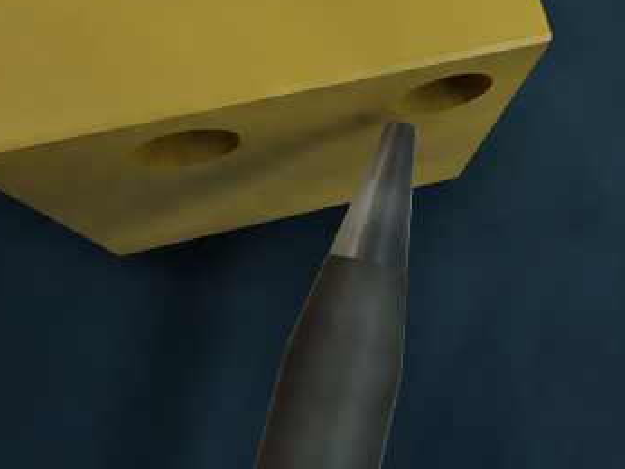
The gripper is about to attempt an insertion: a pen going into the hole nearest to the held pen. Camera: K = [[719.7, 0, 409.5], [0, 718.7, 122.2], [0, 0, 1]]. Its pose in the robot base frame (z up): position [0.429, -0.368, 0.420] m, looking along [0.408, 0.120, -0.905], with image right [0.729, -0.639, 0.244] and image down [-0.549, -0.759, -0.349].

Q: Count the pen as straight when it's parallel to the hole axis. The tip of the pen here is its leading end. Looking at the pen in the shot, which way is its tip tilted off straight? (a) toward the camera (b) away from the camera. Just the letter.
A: b
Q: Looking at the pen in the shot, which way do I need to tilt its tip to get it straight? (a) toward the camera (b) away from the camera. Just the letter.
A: a
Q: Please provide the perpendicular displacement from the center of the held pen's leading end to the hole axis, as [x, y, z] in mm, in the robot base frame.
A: [4.0, -2.0, 1.0]
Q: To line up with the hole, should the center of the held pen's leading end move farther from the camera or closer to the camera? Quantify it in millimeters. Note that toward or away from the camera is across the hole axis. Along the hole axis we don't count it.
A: farther, 0.6 mm
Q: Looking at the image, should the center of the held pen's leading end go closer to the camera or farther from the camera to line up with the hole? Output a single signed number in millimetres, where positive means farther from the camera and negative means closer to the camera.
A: 0.6
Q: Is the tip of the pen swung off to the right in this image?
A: Yes.
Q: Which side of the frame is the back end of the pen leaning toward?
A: Left
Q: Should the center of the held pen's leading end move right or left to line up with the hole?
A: right
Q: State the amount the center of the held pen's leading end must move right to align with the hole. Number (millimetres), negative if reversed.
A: 4.5
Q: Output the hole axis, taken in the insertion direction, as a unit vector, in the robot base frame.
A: [0.44, 0.90, 0.00]
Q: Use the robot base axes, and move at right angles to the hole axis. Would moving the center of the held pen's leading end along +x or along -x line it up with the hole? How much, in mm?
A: +x, 4.0 mm
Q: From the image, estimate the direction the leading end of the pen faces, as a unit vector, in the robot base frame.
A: [0.80, 0.59, 0.09]
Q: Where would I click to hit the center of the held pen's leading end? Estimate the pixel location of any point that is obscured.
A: (401, 126)
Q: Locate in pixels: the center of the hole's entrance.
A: (443, 95)
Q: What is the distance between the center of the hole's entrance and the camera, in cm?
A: 6.7 cm
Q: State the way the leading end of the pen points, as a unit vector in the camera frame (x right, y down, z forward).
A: [0.22, -0.92, 0.32]
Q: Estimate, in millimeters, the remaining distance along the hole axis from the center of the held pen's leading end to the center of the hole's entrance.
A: 2.0 mm
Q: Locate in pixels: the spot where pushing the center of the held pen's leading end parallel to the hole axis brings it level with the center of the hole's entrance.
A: (396, 106)
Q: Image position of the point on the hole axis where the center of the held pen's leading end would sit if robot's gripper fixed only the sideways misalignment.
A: (449, 115)
